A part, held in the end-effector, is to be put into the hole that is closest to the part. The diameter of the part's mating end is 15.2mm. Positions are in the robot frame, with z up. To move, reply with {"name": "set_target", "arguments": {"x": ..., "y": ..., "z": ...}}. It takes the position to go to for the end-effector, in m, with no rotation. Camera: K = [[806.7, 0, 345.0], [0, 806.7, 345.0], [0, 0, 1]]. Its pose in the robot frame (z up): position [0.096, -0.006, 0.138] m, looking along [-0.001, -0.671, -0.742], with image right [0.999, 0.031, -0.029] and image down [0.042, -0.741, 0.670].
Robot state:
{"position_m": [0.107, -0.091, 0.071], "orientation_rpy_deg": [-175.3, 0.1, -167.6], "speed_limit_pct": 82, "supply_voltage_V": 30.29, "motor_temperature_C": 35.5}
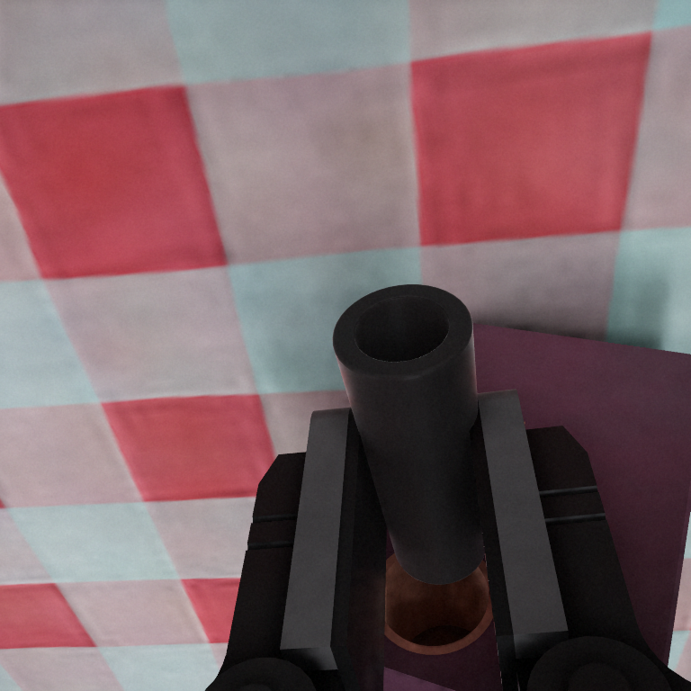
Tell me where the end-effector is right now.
[0.107, -0.091, 0.071]
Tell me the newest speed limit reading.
82%
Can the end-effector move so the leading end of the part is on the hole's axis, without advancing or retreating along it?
{"name": "set_target", "arguments": {"x": 0.105, "y": -0.091, "z": 0.072}}
